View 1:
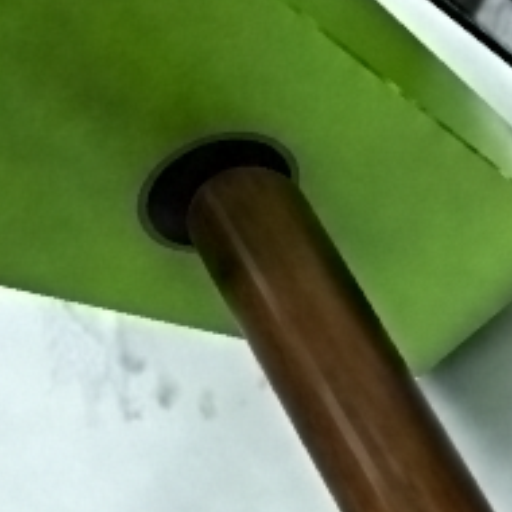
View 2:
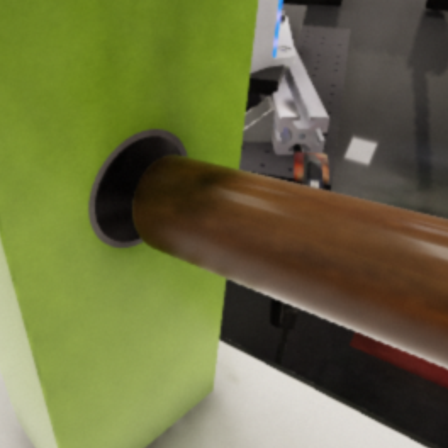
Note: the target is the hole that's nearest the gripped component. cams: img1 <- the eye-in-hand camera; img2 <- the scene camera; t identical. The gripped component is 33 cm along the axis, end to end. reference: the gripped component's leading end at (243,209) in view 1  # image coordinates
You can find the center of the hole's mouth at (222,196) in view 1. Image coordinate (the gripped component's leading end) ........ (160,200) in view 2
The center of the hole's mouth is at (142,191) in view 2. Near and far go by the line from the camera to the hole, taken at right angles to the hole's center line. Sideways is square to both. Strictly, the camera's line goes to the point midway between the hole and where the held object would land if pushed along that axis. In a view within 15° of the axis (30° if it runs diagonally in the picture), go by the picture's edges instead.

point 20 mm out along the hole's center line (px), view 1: (293,314)
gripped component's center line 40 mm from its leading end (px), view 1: (369,426)
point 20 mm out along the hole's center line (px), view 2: (224,248)
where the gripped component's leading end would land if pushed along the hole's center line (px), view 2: (148,192)
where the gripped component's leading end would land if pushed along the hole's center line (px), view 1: (232,191)

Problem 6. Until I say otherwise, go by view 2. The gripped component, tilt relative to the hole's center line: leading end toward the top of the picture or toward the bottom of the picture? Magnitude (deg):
down, 12°

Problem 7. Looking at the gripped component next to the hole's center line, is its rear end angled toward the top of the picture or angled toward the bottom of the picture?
up

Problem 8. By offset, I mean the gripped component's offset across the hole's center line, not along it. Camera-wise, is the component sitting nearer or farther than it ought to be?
farther

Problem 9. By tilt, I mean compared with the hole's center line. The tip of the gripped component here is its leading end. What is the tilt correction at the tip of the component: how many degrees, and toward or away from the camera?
6° toward the camera

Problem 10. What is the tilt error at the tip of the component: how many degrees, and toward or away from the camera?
6° away from the camera

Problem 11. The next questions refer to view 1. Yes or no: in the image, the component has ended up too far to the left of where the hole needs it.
No

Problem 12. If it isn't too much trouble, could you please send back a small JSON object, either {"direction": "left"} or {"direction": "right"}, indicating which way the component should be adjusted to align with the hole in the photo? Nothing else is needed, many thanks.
{"direction": "left"}
